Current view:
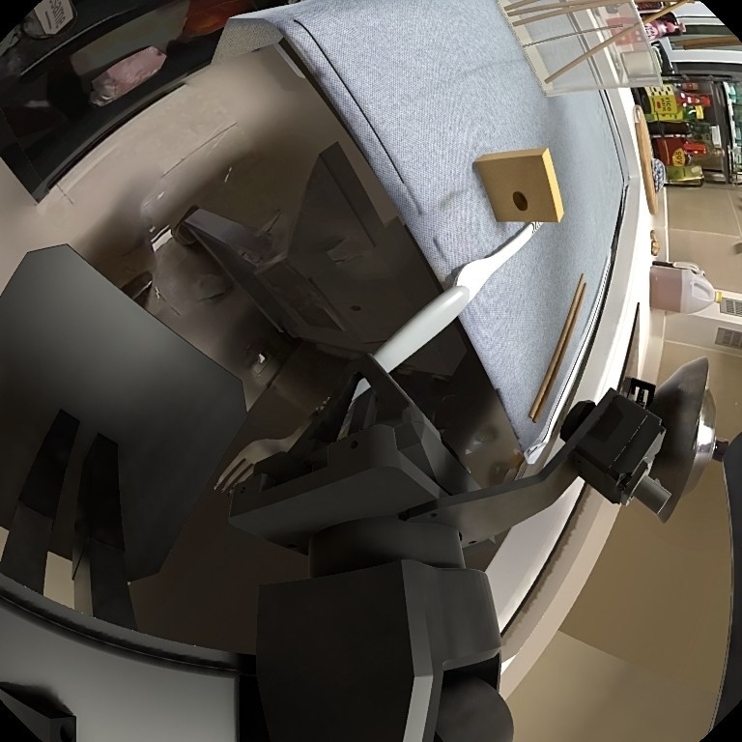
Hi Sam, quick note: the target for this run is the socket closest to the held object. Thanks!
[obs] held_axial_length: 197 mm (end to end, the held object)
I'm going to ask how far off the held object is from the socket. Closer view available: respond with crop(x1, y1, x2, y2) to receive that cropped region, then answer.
crop(350, 150, 600, 400)
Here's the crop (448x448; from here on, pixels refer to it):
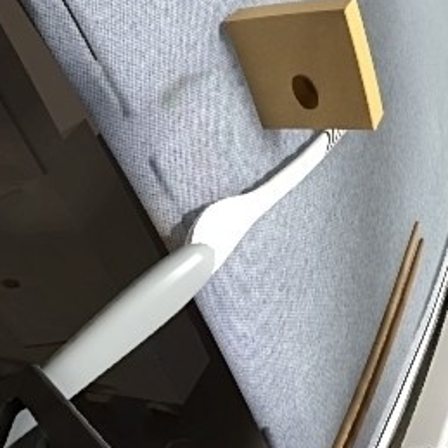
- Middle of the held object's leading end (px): (213, 249)
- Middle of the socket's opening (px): (305, 92)
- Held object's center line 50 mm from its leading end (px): (95, 349)
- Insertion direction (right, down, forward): [0.58, -0.75, 0.31]
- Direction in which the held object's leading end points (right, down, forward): [0.76, -0.65, -0.06]
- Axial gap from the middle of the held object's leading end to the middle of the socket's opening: 100.1 mm
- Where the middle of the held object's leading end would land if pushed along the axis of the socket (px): (311, 102)
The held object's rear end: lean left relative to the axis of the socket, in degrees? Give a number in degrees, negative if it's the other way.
14
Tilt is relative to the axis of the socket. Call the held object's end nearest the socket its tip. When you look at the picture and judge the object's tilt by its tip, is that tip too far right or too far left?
The tip is too far right.
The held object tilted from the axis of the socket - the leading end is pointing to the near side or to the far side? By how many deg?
Near side, 20°
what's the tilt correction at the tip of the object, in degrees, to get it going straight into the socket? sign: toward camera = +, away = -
-20°
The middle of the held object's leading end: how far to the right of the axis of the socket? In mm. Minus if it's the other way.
4.4
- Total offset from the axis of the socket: 5.0 mm
